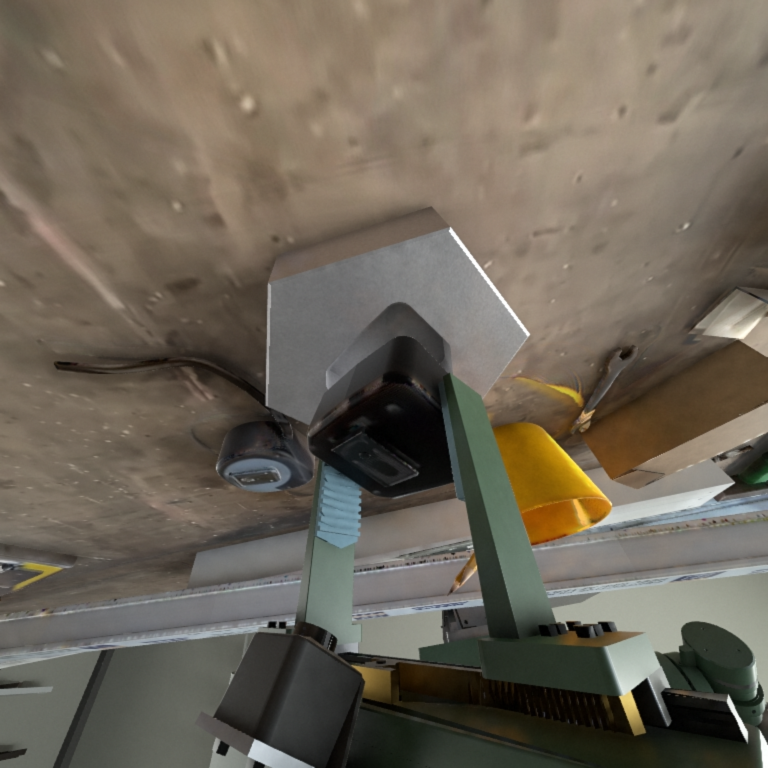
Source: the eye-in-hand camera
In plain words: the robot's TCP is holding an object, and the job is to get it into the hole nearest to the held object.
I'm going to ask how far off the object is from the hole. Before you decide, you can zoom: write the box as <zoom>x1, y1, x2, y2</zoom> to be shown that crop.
<zoom>270, 250, 540, 520</zoom>
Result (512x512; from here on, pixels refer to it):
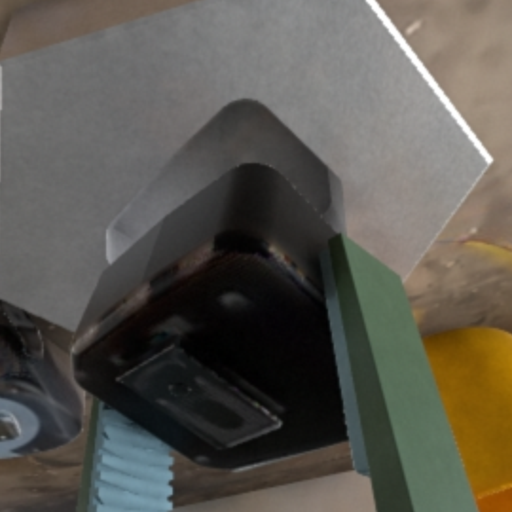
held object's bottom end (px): [241, 302]
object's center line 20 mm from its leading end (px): [231, 360]
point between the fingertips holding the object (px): [231, 331]
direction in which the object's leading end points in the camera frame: [0.16, -0.67, 0.73]
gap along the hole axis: 34.9 mm
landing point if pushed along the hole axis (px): [224, 220]
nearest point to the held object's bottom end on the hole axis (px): [250, 313]
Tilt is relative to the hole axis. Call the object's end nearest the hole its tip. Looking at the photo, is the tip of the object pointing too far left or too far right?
It's pointing too far right.
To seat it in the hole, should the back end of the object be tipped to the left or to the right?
right
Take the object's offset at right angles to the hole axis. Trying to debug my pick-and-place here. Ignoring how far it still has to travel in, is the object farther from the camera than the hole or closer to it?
Closer
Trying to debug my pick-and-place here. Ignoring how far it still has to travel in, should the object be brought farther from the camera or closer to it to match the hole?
Farther
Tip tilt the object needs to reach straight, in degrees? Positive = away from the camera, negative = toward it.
-4.9°
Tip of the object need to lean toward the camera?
Yes
